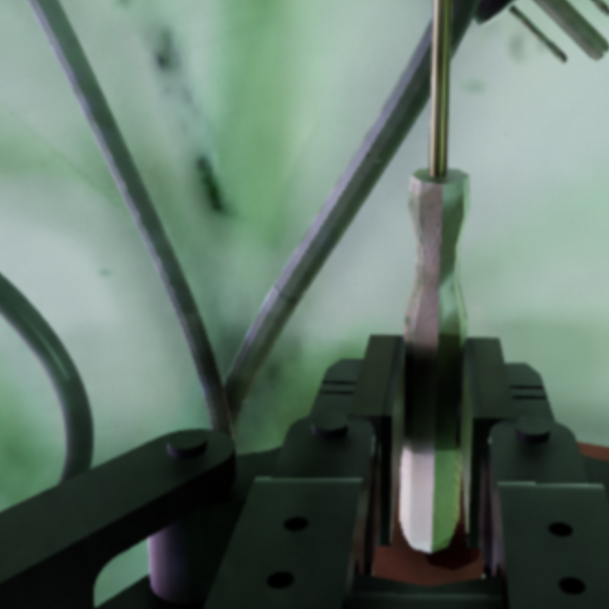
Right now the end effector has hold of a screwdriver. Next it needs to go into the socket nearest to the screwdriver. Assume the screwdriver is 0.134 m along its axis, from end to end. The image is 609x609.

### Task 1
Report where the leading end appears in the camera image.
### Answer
(429, 534)
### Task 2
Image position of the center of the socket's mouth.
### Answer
(450, 544)
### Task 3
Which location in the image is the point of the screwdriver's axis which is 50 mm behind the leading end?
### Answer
(433, 311)
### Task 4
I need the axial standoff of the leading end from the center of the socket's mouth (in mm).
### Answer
3.0 mm
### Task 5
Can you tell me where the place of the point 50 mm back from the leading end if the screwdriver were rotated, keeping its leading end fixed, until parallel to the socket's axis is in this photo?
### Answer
(426, 315)
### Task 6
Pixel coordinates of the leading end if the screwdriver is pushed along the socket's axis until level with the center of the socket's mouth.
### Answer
(429, 545)
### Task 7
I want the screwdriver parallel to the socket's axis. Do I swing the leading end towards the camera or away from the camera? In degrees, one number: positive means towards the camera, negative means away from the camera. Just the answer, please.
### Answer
-2.0
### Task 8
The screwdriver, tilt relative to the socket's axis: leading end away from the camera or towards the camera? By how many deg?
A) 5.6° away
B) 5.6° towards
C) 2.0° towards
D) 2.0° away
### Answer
C
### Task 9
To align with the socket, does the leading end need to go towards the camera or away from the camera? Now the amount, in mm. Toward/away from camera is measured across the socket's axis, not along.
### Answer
Away, 0.2 mm
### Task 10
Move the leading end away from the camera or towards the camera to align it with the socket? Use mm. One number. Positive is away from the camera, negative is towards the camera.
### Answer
0.2
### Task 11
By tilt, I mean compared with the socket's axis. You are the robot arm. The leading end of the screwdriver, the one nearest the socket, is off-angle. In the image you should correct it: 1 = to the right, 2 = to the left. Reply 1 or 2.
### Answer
1
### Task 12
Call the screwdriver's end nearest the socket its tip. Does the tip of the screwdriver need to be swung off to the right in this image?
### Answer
Yes.
